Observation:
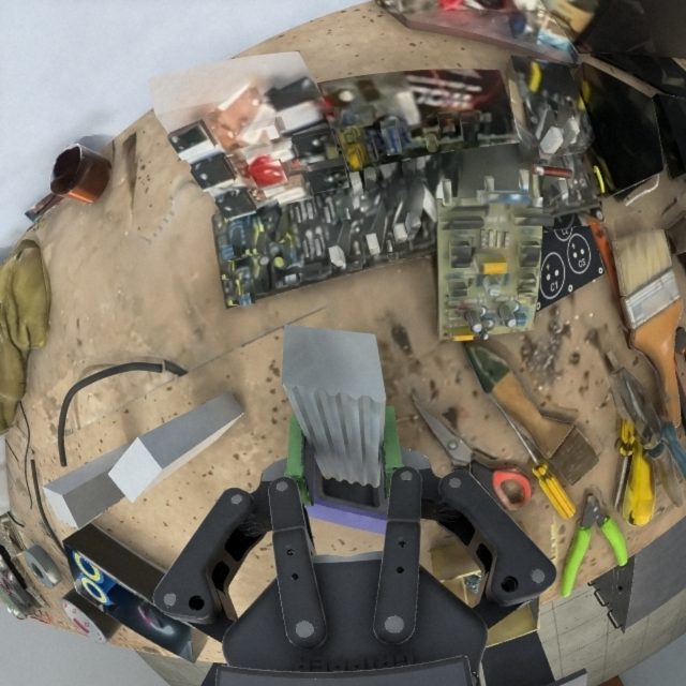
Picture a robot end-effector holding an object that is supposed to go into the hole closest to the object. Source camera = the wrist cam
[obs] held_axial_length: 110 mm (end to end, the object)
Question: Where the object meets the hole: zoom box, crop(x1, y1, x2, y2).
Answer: crop(210, 230, 550, 570)
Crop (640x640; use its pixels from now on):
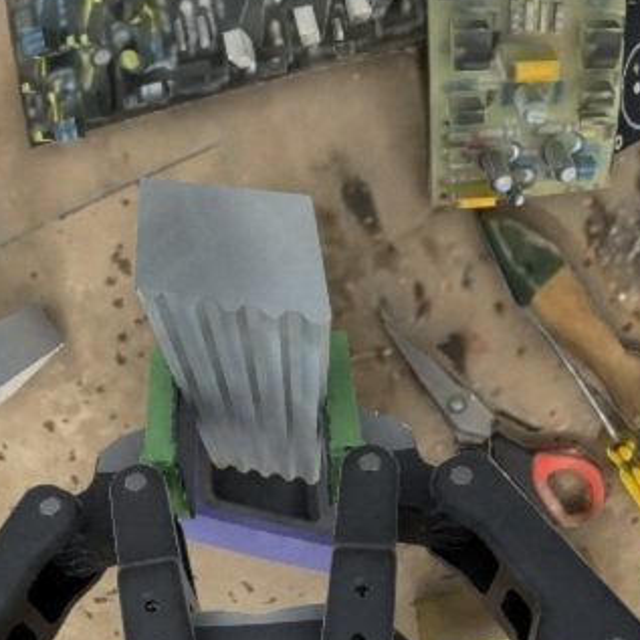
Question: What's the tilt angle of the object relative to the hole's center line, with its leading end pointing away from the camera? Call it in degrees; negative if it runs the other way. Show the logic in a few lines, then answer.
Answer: Leading end at (261, 436)
50 mm back along its center line: (249, 376)
If it were straight, that would be at (282, 340)
The difference has a component of 37.5 px towards the camera
At about 2.86 px/mm, that's 37.5 / 2.86 = 13.1 mm
Its back end leans asin(13.1 / 50) = 15° that way, so its leading end points away from the camera
=> +15
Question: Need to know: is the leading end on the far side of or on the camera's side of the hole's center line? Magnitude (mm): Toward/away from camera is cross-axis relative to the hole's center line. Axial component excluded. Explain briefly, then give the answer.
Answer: Leading end at (261, 436), hole at (262, 471)
Gap along the axis ≈ 7.3 mm
Pushed straight in, it lands at (258, 447)
Its miss has a component of 23.3 px away from the camera
Scale that way ≈ 2.51 px/mm
Offset = 23.3 / 2.51 = 9.3 mm
=> Far side, 9.3 mm
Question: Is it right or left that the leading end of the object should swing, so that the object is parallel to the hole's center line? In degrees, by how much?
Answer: Left, 7 degrees
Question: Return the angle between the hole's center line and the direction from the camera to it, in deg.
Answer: 30 degrees
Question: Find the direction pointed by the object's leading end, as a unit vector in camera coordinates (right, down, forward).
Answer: [0.08, 0.62, 0.78]
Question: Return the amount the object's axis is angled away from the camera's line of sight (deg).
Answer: 19 degrees
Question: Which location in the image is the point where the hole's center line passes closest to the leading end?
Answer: (265, 461)
